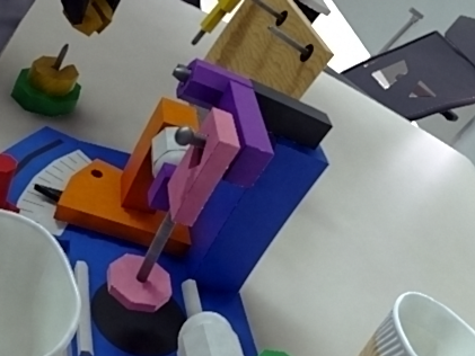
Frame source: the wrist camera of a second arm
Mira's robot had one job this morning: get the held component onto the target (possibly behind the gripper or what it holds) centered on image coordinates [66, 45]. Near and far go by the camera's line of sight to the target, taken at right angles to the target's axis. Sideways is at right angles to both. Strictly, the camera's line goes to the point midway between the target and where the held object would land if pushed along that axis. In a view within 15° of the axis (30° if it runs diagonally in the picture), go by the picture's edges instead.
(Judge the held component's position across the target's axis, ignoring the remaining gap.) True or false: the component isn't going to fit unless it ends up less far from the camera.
False
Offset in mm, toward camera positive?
3.8 mm
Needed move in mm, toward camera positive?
-3.8 mm
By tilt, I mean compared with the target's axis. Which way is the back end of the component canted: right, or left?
It's canted right.
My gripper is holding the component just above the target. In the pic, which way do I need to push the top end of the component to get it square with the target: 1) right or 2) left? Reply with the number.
2
